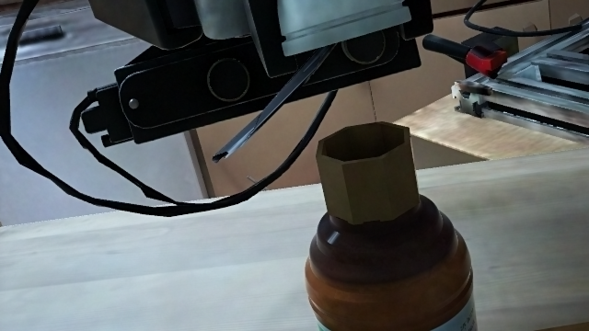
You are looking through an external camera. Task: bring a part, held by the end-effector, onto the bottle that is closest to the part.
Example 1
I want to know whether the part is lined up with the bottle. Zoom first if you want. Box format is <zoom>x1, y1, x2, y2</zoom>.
<zoom>250, 0, 550, 300</zoom>
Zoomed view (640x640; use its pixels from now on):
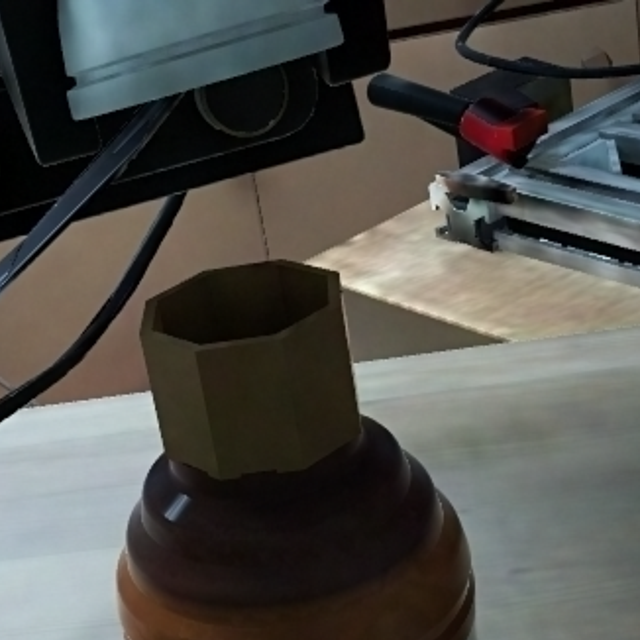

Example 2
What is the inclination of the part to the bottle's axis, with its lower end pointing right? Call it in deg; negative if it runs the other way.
5

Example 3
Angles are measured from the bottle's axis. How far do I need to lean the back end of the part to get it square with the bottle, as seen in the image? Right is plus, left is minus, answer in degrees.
5°

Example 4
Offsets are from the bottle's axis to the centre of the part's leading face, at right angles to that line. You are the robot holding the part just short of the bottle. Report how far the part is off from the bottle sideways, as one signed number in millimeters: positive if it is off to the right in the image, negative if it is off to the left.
+1 mm

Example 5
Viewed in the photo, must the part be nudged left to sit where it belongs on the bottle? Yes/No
Yes

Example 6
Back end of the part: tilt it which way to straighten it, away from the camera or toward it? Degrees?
Toward the camera, 14°

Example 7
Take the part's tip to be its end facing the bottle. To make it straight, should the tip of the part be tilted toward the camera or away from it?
The tip should be tilted 14° away from the camera.

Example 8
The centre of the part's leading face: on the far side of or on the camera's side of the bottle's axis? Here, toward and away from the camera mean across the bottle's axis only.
Camera's side

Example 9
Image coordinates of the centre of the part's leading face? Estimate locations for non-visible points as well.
[207, 82]

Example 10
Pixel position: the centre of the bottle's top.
[241, 303]

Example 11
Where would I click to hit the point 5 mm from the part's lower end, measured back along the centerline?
[195, 36]

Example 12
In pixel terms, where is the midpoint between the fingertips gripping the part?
[198, 35]

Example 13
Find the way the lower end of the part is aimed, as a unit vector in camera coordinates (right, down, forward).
[0.28, 0.95, 0.15]

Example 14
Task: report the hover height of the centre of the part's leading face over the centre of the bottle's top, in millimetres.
27

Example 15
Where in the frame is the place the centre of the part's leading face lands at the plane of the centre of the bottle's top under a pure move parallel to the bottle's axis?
[248, 307]

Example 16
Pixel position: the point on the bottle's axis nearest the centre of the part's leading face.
[200, 79]
